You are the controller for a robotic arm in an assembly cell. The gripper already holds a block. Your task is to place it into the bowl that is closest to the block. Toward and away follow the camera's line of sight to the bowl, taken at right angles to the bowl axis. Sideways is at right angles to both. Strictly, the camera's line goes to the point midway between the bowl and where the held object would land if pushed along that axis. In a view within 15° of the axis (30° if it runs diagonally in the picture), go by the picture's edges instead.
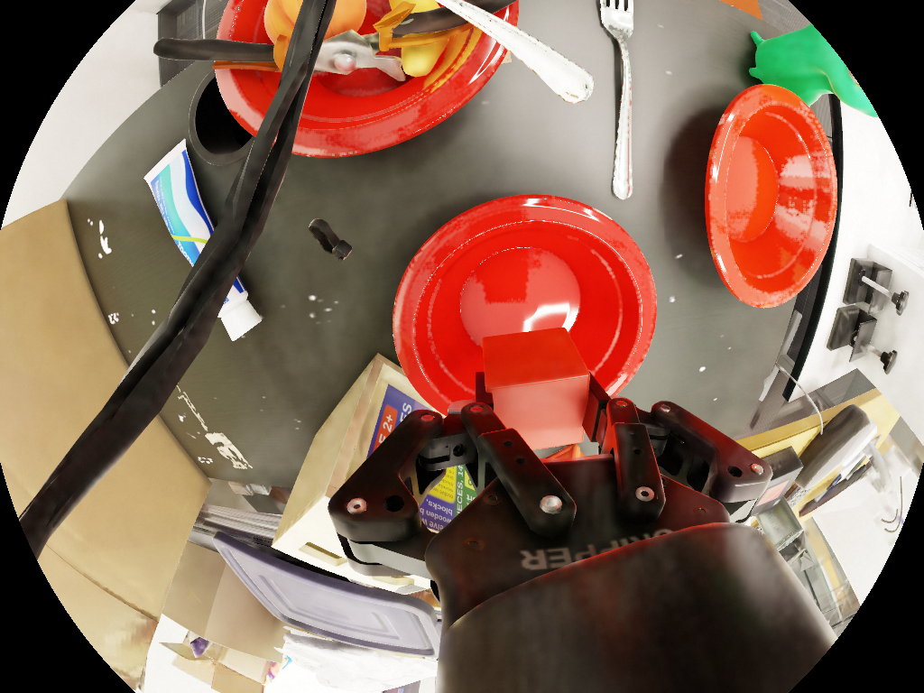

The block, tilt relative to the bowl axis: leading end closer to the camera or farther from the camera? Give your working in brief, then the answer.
If it were straight, the block would be seen about 37° from end-on
It's seen about 35° from end-on
Its rear end leans 37 - 35 = 2° closer to the camera, so its leading end points farther from the camera
Answer: Farther
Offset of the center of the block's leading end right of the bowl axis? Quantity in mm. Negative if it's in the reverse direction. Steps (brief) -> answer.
Leading end at (526, 365), bowl at (533, 340)
Gap along the axis ≈ 20.3 mm
Pushed straight in, it lands at (521, 346)
Its miss has a component of 12.8 px left
Scale that way ≈ 1.58 px/mm
Offset = 12.8 / 1.58 = 8.1 mm
Answer: -8.1
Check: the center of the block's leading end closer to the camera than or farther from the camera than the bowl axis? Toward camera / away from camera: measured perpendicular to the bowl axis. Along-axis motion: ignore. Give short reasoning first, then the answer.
Leading end at (526, 365), bowl at (533, 340)
Gap along the axis ≈ 20.3 mm
Pushed straight in, it lands at (521, 346)
Its miss has a component of 1.9 px farther from the camera
Scale that way ≈ 1.33 px/mm
Offset = 1.9 / 1.33 = 1.4 mm
Answer: Farther
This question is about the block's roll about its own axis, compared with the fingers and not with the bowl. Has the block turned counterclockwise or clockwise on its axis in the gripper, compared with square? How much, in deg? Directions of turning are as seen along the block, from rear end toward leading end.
Counterclockwise, 8°
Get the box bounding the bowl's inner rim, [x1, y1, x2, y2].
[415, 222, 640, 423]
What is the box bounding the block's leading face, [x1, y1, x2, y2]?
[481, 325, 565, 399]
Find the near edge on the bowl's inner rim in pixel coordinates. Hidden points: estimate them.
(497, 228)
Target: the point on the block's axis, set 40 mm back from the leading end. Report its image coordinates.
(538, 411)
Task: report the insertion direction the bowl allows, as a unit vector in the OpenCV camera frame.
[0.01, -0.54, 0.84]
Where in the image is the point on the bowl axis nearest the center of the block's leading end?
(539, 359)
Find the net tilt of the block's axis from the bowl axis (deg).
2°
